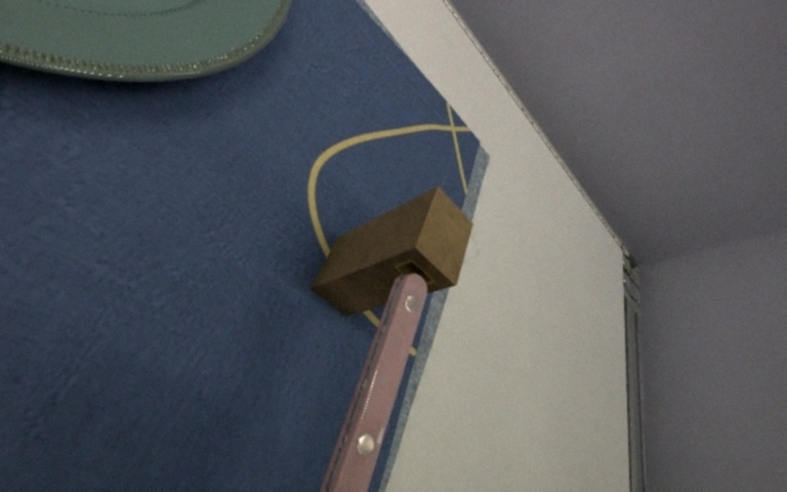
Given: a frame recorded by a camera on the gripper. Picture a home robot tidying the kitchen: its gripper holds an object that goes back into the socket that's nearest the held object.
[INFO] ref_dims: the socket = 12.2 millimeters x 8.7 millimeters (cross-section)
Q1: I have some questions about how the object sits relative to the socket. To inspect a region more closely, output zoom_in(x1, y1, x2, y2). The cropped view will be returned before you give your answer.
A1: zoom_in(340, 240, 480, 380)
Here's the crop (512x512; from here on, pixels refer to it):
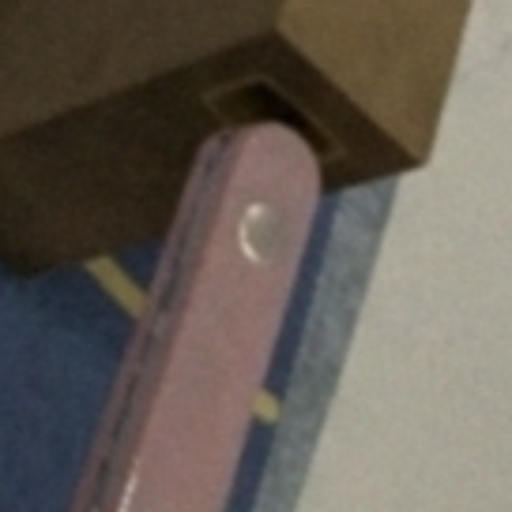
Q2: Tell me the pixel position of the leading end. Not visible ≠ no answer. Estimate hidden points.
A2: (271, 135)
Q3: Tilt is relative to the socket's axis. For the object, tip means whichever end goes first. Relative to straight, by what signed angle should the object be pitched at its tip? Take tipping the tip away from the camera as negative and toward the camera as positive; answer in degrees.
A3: -9°
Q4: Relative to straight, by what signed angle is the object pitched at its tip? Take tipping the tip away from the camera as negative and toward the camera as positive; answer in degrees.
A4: +9°
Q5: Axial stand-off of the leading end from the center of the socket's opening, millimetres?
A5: 5 mm
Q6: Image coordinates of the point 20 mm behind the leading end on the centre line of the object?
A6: (211, 315)
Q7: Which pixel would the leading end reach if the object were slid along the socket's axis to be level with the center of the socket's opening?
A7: (284, 100)
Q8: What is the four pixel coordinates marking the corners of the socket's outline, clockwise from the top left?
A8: (206, 100), (264, 79), (341, 148), (281, 166)
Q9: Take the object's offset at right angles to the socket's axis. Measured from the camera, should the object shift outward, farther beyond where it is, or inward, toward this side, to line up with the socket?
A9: Outward
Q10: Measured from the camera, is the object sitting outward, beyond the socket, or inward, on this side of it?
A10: Inward
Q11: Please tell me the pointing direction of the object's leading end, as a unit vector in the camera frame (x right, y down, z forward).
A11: [0.31, -0.82, 0.48]
